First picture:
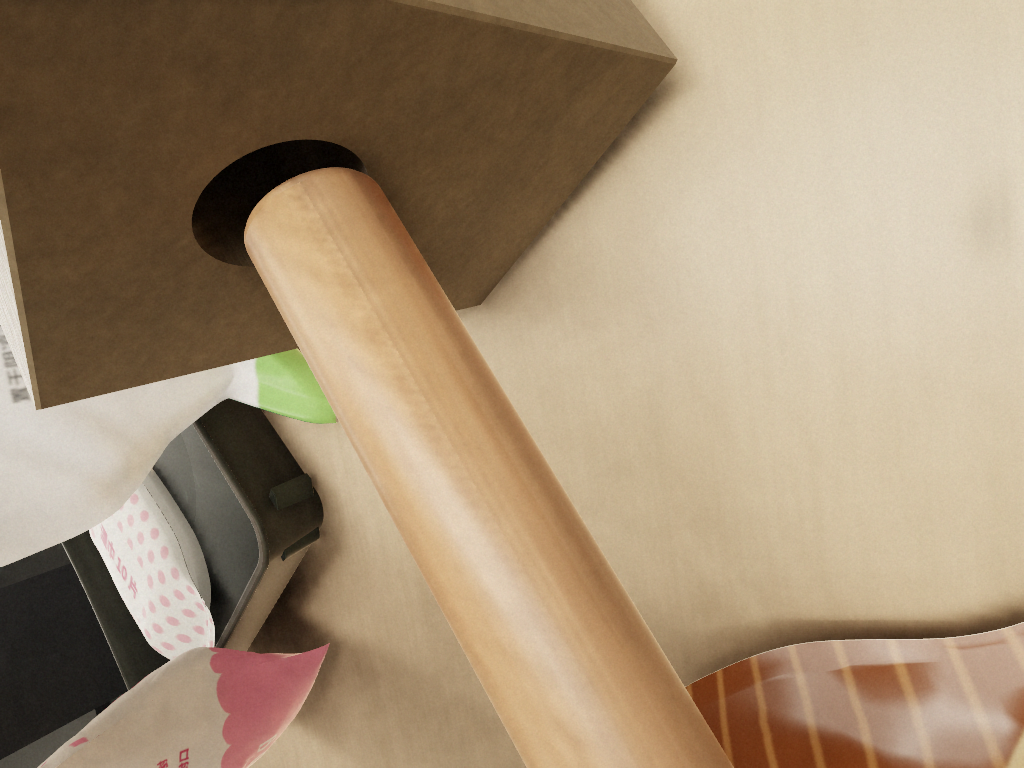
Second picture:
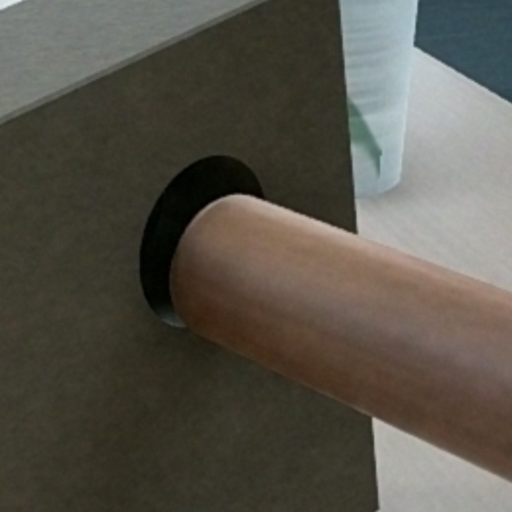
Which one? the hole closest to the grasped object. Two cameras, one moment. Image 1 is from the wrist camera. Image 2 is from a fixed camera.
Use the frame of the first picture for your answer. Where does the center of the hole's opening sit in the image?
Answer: (287, 209)
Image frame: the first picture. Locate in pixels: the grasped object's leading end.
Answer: (312, 214)
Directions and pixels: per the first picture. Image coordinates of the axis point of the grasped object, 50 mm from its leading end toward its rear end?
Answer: (457, 465)
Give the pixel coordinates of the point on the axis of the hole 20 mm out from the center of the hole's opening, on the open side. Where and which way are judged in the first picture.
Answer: (341, 305)
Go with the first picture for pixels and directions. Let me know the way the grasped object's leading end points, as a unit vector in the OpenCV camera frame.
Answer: [-0.51, -0.84, 0.18]
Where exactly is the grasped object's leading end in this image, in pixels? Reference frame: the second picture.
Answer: (217, 261)
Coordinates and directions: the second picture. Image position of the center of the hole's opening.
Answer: (204, 242)
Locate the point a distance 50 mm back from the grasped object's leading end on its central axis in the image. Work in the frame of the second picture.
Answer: (460, 364)
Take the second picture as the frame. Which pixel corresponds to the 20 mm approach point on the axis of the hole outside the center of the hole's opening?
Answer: (294, 275)
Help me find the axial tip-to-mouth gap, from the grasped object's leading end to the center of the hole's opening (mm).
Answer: 2 mm
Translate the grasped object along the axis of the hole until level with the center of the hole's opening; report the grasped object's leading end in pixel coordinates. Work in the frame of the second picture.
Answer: (209, 258)
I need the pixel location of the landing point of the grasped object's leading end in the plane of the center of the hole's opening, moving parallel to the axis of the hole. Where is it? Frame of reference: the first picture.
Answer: (307, 205)
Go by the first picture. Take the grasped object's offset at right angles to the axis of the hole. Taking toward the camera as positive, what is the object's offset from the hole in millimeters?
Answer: -1 mm
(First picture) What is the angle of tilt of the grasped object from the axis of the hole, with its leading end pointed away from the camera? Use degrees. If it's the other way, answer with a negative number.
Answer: -1.2
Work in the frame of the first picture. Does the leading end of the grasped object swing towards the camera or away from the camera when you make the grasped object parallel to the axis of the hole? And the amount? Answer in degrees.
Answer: Away, 1.2°
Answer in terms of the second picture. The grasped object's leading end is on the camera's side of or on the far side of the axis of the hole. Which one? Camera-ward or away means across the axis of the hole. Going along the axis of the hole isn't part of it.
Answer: Far side
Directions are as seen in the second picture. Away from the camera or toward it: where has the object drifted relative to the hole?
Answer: Away from it
